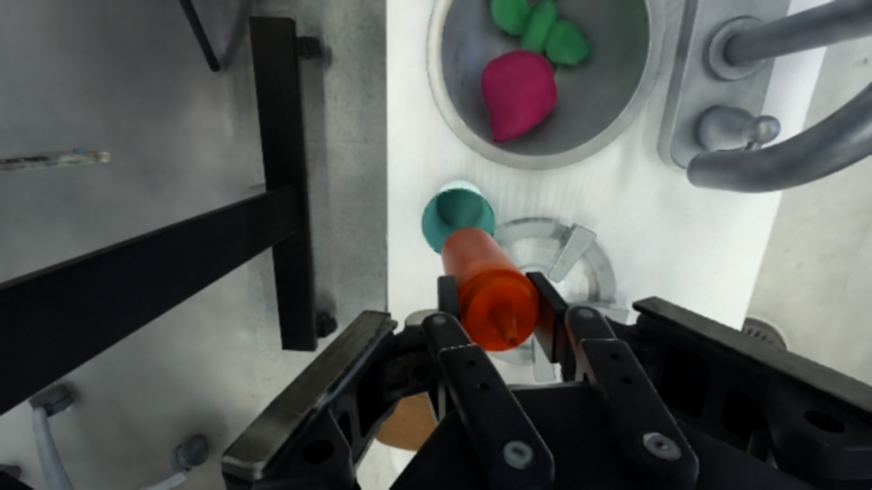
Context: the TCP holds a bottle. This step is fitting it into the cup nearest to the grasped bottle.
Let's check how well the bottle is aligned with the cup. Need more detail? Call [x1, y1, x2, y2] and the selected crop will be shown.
[280, 110, 560, 390]
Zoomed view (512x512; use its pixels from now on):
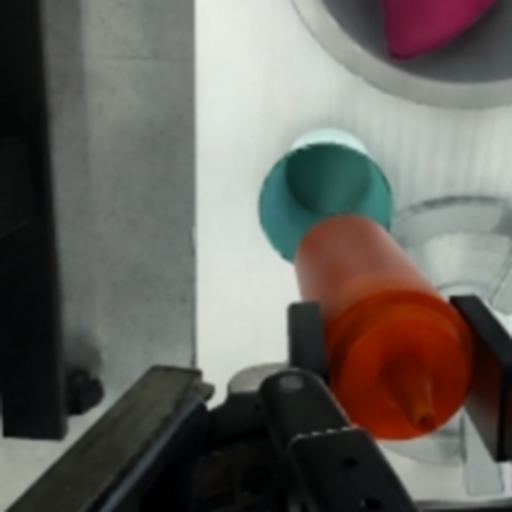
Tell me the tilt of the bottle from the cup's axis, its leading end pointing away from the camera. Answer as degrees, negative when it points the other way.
3
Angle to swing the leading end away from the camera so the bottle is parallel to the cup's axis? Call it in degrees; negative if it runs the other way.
-3
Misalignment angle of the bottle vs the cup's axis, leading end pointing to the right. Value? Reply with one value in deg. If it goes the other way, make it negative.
-7
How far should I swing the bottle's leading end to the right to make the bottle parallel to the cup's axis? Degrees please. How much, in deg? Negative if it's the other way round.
7
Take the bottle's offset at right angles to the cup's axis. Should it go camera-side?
Yes.
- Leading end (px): (345, 263)
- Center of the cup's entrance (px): (325, 209)
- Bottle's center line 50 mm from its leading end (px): (370, 314)
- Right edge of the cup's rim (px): (390, 209)
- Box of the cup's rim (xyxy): [262, 145, 390, 270]
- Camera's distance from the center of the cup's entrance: 24.8 cm
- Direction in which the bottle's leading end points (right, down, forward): [-0.05, -0.24, 0.97]
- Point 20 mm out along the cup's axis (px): (324, 224)
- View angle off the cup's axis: 14°
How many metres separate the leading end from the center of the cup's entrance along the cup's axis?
Hard to tell from nearly end-on: roughly 0.0000 to 0.0250 m. A look from the side would help.
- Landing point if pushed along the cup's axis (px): (344, 246)
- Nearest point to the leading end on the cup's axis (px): (324, 223)
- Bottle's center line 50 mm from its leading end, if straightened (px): (347, 323)
